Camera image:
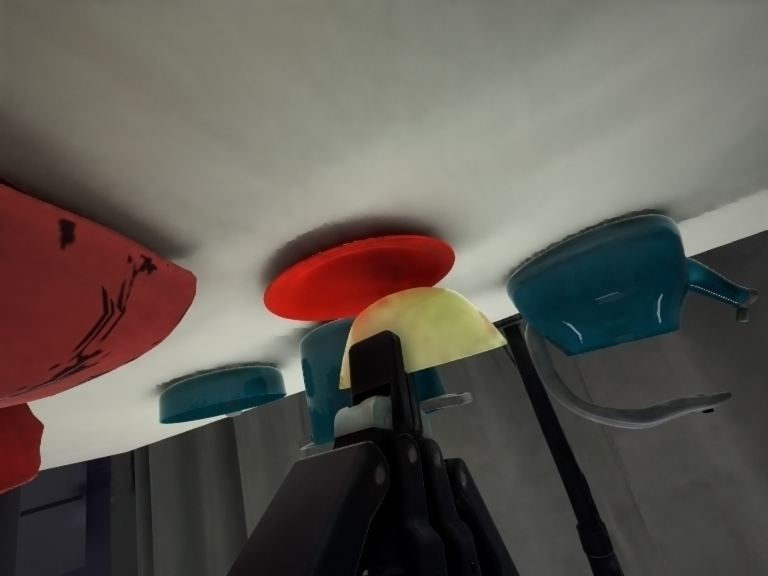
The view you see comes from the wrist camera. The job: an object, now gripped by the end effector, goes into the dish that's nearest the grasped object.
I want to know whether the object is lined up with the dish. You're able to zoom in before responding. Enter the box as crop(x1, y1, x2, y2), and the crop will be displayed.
crop(190, 170, 590, 570)
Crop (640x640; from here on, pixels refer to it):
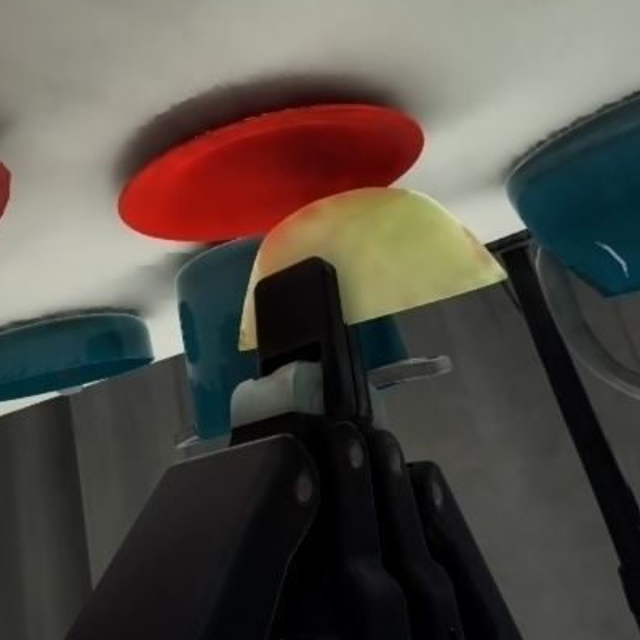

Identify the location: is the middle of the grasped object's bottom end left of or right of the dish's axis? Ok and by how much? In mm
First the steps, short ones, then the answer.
Leading end at [338, 202], dish at [273, 187]
Gap along the axis ≈ 11.3 mm
Pushed straight in, it lands at [329, 170]
Its miss has a component of 58.1 px right
Scale that way ≈ 3.07 px/mm
Offset = 58.1 / 3.07 = 18.9 mm
So: right, 18.9 mm

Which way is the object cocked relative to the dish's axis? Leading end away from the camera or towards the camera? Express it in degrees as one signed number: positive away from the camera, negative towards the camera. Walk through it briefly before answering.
If it were straight, the object would be seen about 73° from end-on
It's seen about 80° from end-on
Its tail end leans 80 - 73 = 7° away from the camera, so its leading end points towards the camera
So: -7

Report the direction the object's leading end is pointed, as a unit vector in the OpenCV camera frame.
[-0.26, -0.94, 0.22]

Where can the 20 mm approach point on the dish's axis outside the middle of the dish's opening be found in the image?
[289, 245]

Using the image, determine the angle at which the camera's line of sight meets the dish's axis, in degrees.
70 degrees

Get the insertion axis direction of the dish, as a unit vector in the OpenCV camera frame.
[-0.26, -0.91, 0.32]

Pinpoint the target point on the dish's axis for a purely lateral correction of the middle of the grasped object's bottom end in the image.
[282, 220]
